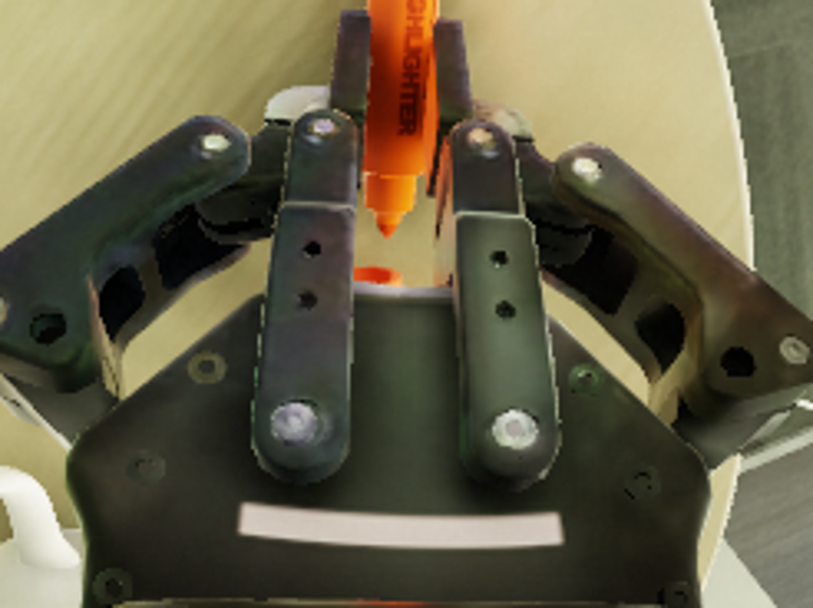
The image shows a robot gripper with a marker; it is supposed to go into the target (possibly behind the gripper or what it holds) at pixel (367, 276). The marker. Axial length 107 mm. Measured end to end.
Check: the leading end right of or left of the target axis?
right
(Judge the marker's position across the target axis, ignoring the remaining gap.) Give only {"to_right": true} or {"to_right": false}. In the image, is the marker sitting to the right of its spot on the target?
{"to_right": true}
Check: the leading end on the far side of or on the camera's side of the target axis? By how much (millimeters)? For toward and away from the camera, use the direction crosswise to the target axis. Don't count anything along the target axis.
Unclear from this view: somewhere between 8 mm to the camera's side and 3 mm to the far side. I'd look again from closer, or from another side.
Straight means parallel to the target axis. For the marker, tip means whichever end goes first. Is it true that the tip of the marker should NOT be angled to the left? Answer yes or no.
yes
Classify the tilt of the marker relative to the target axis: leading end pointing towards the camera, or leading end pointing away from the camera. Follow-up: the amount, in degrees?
5° away
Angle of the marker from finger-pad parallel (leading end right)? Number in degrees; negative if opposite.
+1
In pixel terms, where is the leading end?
(386, 240)
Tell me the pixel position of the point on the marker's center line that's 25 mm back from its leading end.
(393, 138)
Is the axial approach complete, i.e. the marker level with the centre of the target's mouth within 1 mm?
no
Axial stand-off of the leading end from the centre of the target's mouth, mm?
9 mm
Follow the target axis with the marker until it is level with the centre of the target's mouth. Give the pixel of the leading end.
(387, 276)
